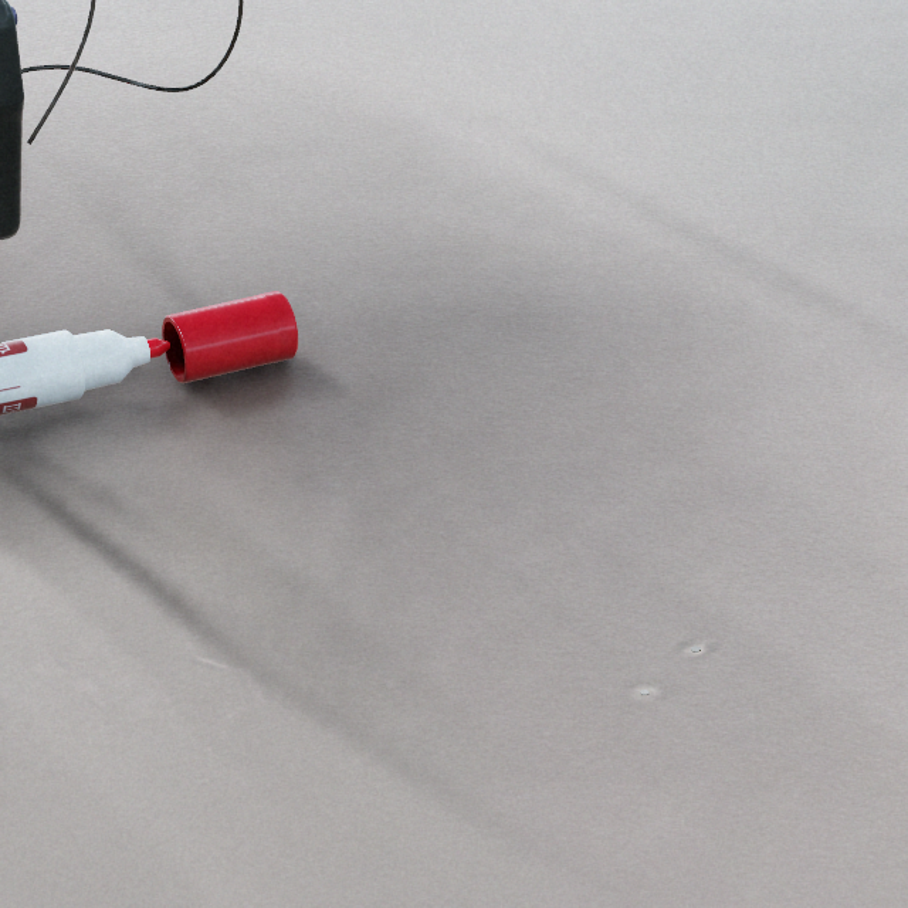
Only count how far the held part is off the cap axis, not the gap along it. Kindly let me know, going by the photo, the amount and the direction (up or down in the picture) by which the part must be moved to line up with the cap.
Down, 1 mm

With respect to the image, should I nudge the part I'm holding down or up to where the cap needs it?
down

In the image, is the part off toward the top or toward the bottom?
Top
